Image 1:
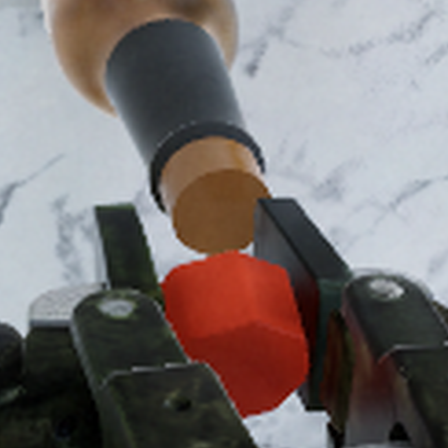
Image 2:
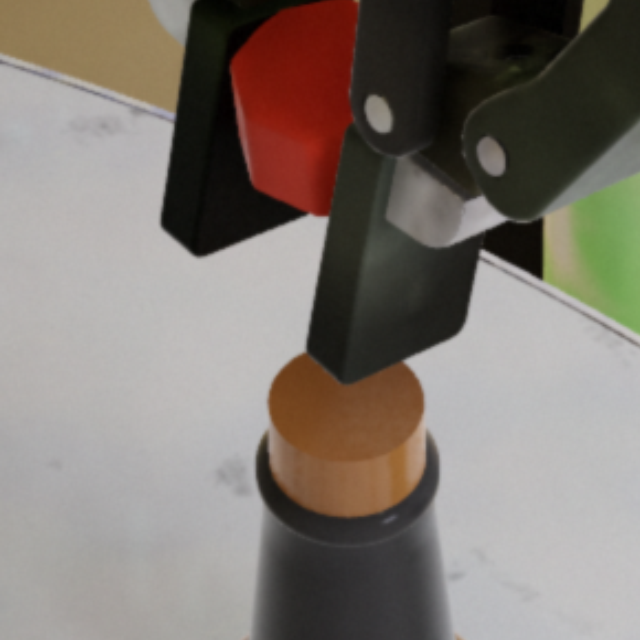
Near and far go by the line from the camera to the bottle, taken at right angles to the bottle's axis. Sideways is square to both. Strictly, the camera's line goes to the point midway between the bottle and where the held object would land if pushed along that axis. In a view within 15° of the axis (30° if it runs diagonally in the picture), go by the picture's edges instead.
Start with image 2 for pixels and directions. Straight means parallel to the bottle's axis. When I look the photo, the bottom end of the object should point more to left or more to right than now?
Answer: left

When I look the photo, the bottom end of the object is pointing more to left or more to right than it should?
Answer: right

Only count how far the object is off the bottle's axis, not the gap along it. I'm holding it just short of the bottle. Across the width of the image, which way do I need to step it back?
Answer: To the right.

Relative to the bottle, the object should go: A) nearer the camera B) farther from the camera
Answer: A

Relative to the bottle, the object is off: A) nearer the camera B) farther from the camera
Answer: B

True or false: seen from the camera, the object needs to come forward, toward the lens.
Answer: True

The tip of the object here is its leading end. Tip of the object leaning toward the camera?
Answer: No
